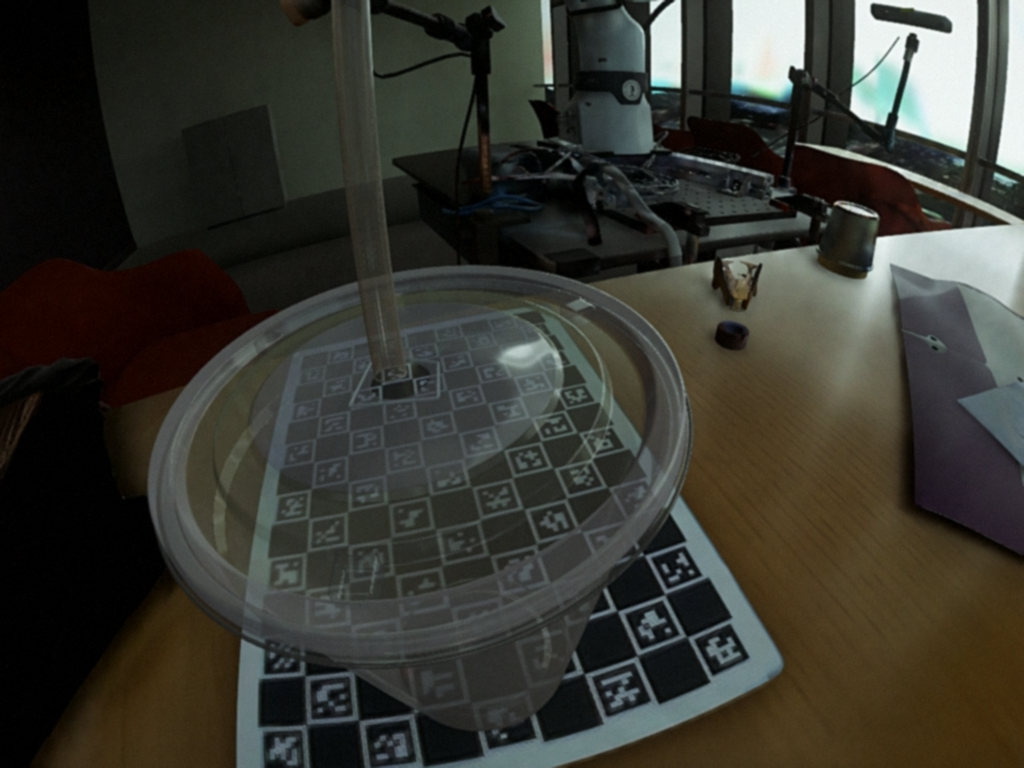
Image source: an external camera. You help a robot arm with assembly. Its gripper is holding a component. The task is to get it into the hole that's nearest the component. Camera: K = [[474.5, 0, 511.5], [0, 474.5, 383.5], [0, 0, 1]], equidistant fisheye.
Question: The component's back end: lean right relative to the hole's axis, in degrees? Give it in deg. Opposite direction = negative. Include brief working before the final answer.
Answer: Bottom at (390, 374)
50 mm back along its center line: (354, 81)
If it were straight, that would be at (337, 80)
The difference has a component of 16.8 px right
At about 6.87 px/mm, that's 16.8 / 6.87 = 2.4 mm
Its back end leans asin(2.4 / 50) = 3° that way, so its bottom points left
Answer: 3

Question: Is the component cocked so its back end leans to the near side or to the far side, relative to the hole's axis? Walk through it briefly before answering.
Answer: If it were straight, the component would be seen about 57° from end-on
It's seen about 63° from end-on
Its back end leans 63 - 57 = 6° to the far side, so its bottom points to the near side
Answer: Far side
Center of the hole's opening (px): (391, 377)
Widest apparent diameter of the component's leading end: 33 px
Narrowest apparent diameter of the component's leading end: 15 px
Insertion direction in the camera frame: [0.05, 0.81, 0.59]
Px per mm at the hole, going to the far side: 3.0
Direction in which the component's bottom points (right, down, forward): [0.04, 0.87, 0.49]
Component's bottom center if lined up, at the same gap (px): (390, 374)
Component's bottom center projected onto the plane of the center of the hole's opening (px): (391, 378)
